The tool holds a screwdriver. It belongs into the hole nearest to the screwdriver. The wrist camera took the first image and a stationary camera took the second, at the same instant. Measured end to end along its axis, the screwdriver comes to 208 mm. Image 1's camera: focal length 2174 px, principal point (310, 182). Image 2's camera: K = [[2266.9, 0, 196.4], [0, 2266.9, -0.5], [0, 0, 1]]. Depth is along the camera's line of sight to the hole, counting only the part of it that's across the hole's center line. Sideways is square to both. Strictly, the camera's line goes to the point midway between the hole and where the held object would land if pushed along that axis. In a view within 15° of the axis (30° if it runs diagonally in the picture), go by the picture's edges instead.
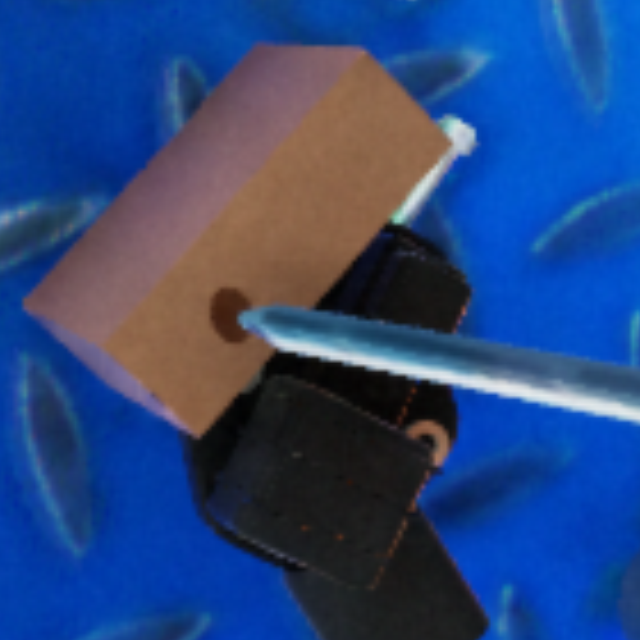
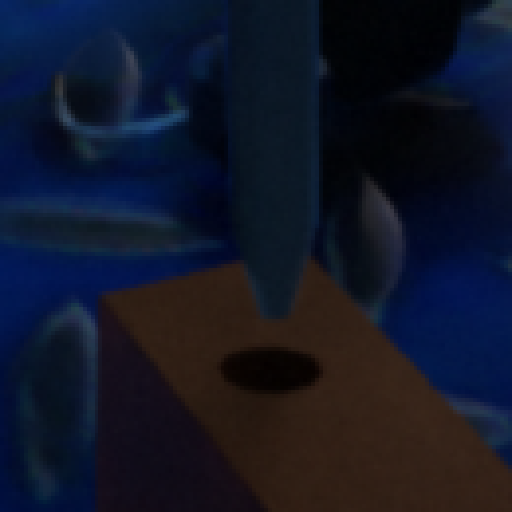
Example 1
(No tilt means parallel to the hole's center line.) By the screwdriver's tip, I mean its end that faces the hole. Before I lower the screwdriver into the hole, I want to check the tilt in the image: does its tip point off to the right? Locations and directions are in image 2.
Yes
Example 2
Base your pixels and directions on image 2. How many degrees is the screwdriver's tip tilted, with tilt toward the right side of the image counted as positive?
4°
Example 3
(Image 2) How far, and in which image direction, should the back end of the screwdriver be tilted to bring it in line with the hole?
4° to the right
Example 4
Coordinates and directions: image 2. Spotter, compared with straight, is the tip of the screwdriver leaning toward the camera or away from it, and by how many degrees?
Away from the camera, 11°
